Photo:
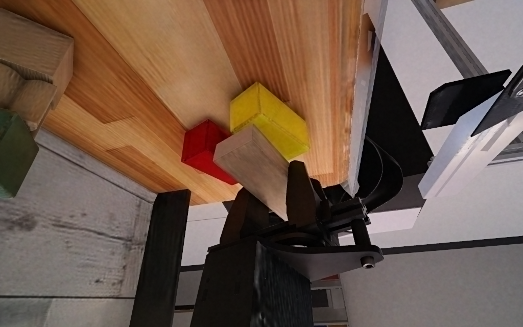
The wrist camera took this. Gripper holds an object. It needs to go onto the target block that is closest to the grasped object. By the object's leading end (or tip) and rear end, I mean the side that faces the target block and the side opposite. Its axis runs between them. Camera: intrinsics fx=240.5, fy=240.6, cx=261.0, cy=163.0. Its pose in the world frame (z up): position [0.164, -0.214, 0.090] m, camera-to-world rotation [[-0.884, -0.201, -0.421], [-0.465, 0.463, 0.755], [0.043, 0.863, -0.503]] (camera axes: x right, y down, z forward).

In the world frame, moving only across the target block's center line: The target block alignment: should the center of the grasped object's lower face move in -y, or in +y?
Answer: -y

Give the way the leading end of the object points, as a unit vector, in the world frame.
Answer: [-0.17, 0.18, -0.97]

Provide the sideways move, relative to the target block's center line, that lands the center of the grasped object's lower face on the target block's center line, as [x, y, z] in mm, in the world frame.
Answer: [2.2, -3.3, 0.0]

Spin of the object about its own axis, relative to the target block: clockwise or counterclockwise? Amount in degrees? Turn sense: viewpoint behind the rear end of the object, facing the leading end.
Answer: Clockwise, 6.4°

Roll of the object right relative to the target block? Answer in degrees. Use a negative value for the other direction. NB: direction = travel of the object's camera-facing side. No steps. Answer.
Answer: 6.4

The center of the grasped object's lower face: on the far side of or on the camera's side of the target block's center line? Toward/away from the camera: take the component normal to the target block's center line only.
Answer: Far side

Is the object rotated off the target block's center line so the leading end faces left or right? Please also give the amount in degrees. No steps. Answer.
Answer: Right, 2.5°

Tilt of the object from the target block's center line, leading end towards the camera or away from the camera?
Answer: Away

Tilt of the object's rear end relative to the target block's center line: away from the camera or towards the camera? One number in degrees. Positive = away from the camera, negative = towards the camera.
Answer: -13.8
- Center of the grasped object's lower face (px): [276, 175]
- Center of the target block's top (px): [273, 142]
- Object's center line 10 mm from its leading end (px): [276, 186]
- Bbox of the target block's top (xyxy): [229, 113, 311, 163]
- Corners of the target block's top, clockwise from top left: [229, 133], [260, 113], [311, 150], [283, 163]
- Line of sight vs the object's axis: 49.2°
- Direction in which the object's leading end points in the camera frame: [0.02, -0.72, 0.69]
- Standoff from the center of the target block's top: 24.9 mm
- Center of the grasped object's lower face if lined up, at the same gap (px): [275, 172]
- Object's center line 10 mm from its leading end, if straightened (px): [277, 188]
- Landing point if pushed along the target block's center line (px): [273, 145]
